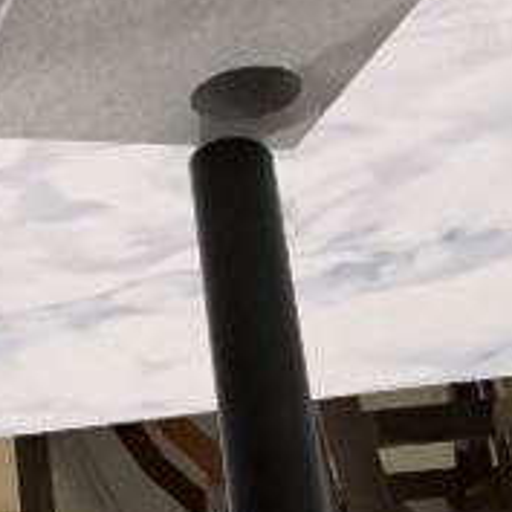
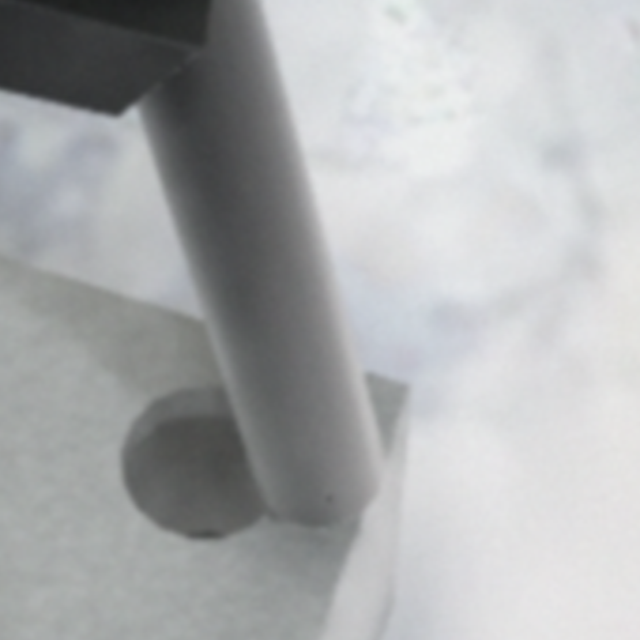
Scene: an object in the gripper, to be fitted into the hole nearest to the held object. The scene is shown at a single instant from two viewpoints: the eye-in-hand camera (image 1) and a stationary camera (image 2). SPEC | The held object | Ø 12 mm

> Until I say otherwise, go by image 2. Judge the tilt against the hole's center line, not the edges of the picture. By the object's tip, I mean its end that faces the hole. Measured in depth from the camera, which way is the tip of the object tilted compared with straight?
Away from the camera

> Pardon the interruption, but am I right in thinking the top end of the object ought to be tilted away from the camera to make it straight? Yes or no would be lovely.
Yes

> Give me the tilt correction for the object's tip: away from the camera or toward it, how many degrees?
Toward the camera, 3°

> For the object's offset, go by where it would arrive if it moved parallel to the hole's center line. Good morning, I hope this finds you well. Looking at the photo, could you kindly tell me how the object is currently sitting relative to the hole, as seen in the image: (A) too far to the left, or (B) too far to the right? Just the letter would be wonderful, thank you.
B

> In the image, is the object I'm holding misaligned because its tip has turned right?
Yes

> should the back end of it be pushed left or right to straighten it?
right

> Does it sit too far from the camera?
No.
